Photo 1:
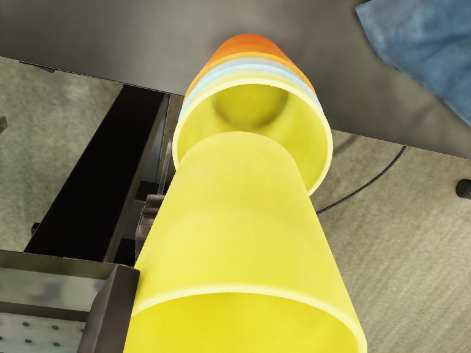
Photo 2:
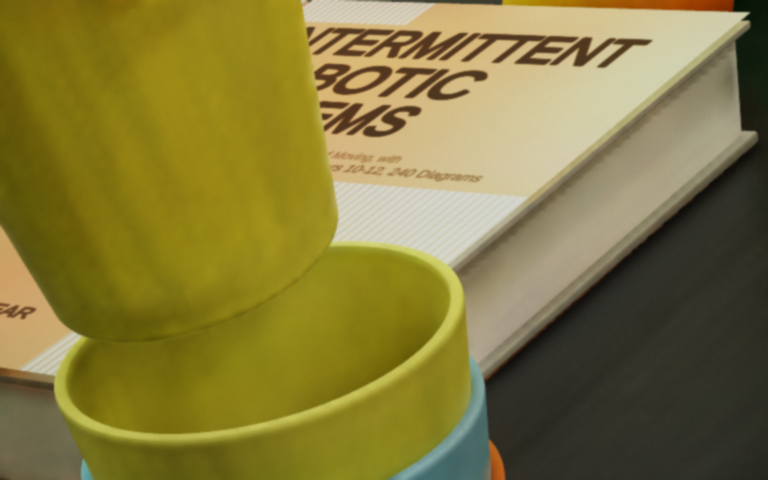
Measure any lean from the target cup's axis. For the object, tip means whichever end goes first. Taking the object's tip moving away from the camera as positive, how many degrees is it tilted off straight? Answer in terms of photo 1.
-7°
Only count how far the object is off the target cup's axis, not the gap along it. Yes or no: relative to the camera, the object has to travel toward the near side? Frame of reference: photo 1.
Yes
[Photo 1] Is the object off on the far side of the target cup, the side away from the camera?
Yes
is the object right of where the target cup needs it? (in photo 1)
no
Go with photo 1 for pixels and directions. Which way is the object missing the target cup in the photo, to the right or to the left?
It's missing it to the left.
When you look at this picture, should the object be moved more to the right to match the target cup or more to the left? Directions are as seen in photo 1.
right
